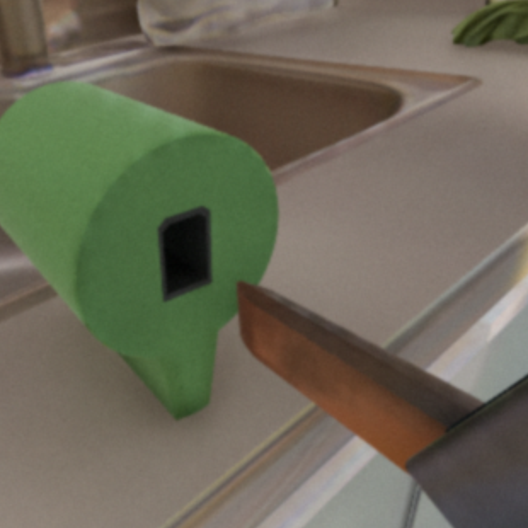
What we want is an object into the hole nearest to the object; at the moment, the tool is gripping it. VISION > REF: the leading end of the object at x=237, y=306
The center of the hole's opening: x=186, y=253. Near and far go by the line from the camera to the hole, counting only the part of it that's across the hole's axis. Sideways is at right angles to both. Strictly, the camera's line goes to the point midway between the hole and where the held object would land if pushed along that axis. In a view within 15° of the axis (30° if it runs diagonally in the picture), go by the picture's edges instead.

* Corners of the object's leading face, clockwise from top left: x=232, y=279, x=239, y=276, x=242, y=332, x=236, y=334
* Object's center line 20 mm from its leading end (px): x=316, y=356
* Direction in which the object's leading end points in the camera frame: [-0.46, -0.31, 0.83]
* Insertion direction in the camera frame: [-0.48, -0.39, 0.78]
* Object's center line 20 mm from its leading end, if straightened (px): x=317, y=365
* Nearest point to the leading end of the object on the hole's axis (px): x=241, y=292
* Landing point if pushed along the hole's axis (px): x=183, y=266

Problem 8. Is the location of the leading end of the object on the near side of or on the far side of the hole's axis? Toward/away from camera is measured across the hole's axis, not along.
Far side

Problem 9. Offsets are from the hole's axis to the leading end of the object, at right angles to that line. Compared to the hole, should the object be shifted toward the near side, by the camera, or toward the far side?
Toward the near side, 1.4 mm.

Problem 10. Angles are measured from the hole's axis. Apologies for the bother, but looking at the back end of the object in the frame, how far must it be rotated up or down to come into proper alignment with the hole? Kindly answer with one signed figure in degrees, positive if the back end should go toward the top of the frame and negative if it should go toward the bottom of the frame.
-3.1°

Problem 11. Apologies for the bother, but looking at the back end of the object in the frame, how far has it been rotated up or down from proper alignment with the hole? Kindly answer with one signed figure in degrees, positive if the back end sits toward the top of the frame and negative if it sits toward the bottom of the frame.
+3.1°

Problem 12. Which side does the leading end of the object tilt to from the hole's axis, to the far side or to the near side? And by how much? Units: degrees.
Far side, 4.9°

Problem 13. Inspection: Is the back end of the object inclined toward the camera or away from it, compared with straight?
The back end is inclined 4.9° toward the camera.
